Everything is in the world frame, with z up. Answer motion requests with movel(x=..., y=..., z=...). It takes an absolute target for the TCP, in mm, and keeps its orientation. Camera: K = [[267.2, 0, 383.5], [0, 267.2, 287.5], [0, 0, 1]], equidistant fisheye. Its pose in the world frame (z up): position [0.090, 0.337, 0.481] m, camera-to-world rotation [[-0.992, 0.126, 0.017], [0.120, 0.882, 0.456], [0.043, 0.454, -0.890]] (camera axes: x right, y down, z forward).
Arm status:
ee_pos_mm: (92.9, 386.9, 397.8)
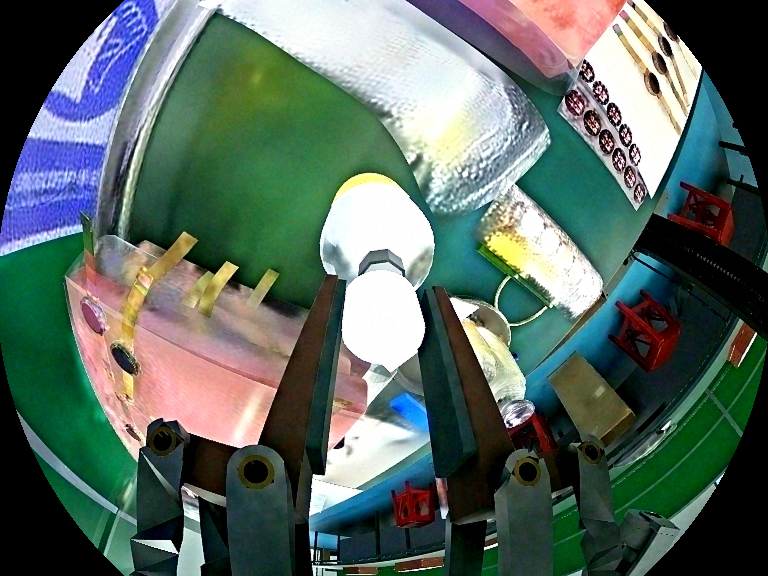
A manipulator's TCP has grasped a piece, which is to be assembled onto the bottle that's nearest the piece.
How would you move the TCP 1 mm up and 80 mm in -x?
movel(x=12.9, y=386.9, z=398.8)
